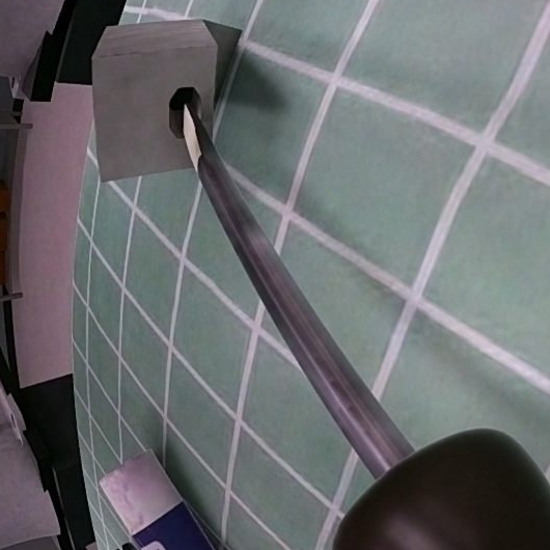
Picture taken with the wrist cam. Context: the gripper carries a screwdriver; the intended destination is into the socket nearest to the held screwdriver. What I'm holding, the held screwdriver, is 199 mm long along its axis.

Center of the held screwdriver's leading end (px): (185, 117)
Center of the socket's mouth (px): (185, 113)
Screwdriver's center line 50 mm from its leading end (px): (243, 230)
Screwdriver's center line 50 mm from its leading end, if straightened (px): (214, 221)
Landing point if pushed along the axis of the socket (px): (184, 114)
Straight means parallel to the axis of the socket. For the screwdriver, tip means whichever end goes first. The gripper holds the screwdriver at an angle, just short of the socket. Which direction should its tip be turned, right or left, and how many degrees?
Right, 5 degrees
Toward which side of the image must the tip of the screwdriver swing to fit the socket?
Right
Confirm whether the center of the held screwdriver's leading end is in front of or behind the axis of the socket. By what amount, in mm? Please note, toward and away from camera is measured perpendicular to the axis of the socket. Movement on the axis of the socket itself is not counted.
0 mm
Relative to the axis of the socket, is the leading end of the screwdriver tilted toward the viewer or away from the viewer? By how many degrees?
Toward, 4 degrees
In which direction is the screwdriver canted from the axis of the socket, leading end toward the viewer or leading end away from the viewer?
Toward
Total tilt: 6 degrees
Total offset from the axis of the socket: 0 mm
